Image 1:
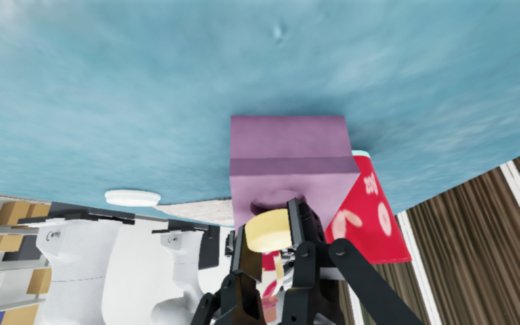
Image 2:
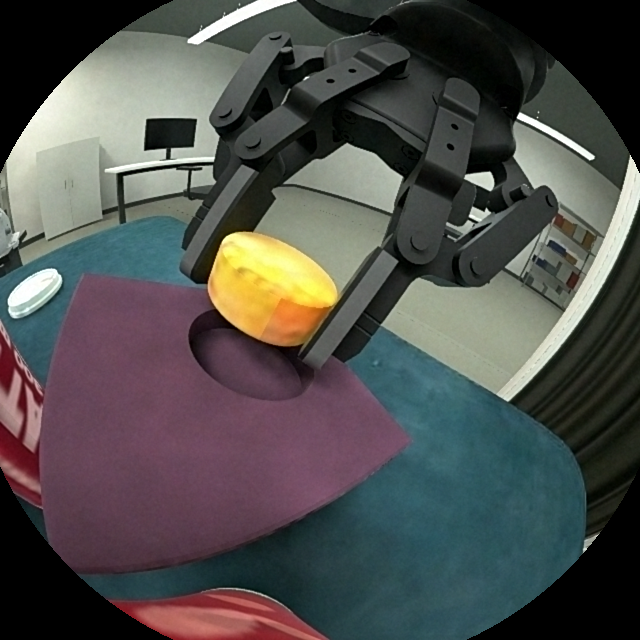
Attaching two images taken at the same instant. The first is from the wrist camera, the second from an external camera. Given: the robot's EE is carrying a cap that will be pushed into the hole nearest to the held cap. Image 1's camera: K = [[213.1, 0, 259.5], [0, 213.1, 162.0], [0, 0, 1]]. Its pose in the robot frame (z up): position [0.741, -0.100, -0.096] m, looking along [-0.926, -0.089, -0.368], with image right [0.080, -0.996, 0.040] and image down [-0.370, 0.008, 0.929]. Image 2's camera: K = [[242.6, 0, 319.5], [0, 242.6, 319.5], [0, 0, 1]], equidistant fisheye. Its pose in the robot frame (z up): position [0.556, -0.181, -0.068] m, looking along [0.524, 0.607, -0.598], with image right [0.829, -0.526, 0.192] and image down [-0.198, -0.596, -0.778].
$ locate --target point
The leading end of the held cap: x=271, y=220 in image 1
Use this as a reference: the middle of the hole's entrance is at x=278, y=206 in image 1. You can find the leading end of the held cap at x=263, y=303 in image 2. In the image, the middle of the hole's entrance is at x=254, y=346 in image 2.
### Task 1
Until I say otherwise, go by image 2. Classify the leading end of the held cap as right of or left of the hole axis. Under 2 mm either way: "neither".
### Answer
Left
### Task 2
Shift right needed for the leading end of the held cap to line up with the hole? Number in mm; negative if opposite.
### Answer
3.1
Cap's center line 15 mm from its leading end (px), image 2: x=283, y=266
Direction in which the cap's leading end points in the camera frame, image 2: [-0.51, 0.71, 0.49]
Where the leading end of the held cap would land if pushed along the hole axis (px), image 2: x=250, y=333
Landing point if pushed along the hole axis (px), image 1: x=269, y=205
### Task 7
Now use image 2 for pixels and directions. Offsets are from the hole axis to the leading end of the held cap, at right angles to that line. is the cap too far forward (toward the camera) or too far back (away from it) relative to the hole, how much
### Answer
too far back, 6.6 mm
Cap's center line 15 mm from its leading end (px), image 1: x=276, y=240
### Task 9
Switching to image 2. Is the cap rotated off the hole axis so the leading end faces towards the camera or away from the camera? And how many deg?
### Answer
Away, 8°
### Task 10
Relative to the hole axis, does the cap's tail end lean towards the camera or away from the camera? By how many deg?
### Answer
Towards, 8°
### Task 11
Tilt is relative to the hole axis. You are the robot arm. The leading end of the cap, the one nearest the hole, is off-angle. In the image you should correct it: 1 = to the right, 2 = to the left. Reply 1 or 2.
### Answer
1
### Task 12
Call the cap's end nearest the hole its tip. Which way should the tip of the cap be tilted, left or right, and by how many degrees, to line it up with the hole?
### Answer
Right, 3 degrees
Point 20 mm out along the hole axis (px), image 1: x=281, y=230
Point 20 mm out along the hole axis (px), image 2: x=278, y=295
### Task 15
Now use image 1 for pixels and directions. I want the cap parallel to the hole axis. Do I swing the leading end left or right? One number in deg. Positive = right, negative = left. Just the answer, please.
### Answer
8
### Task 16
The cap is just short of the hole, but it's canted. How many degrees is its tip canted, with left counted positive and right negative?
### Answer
+8°
